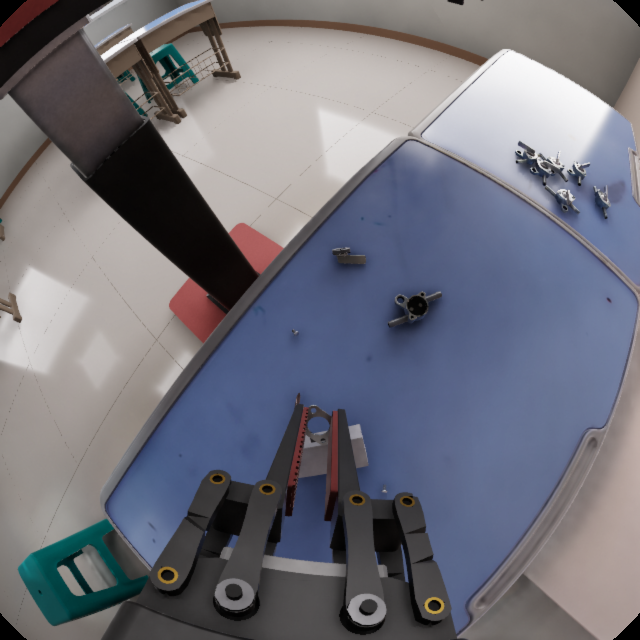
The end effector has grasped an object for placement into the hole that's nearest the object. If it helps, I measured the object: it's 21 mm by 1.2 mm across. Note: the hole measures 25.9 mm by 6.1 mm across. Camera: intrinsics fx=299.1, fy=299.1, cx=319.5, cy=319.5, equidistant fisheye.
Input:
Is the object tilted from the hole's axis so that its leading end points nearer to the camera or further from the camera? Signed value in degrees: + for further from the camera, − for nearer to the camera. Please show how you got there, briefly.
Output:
If it were straight, the object would be seen about 56° from end-on
It's seen about 56° from end-on
Its back end leans 56 - 56 = 0°
Final answer: 0

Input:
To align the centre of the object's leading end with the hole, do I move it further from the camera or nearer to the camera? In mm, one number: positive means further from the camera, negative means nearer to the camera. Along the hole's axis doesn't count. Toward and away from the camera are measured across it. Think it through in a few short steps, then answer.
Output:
Leading end at [324, 444], hole at [327, 437]
Gap along the axis ≈ 1.9 mm
Pushed straight in, it lands at [325, 446]
Its miss has a component of 8.6 px nearer to the camera
Scale that way ≈ 0.82 px/mm
Offset = 8.6 / 0.82 = 10.5 mm
Final answer: 10.5

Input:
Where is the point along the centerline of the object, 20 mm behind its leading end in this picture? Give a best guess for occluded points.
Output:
[316, 419]

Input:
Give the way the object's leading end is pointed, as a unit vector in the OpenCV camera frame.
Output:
[0.26, 0.95, 0.18]

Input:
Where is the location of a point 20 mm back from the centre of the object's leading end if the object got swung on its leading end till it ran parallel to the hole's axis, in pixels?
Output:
[317, 419]
